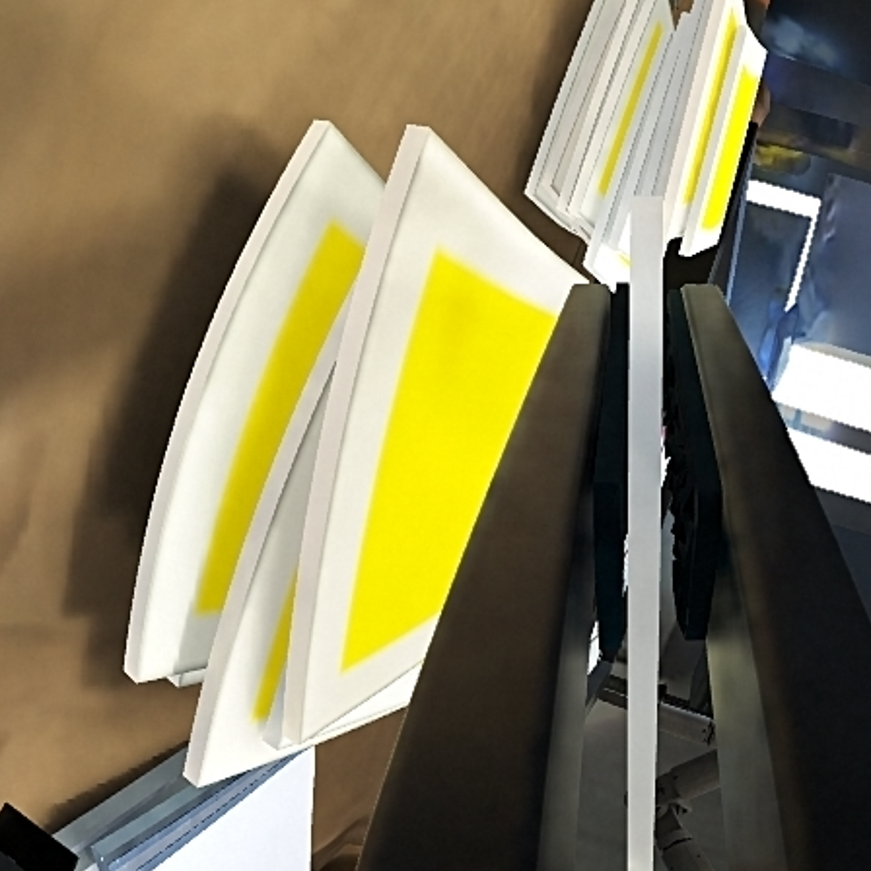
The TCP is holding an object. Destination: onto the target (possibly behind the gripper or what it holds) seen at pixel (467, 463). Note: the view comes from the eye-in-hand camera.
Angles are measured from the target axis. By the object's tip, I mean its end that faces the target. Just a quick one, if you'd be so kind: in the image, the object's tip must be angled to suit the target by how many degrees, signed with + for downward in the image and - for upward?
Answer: -19°

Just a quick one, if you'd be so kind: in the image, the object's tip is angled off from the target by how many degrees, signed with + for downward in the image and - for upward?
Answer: +19°

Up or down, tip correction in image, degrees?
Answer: Up 19°

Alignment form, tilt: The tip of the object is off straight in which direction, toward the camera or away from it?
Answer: The tip is off straight by 5° toward the camera.

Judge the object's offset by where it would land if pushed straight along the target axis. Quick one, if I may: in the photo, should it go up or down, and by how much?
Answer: Down, 1 mm
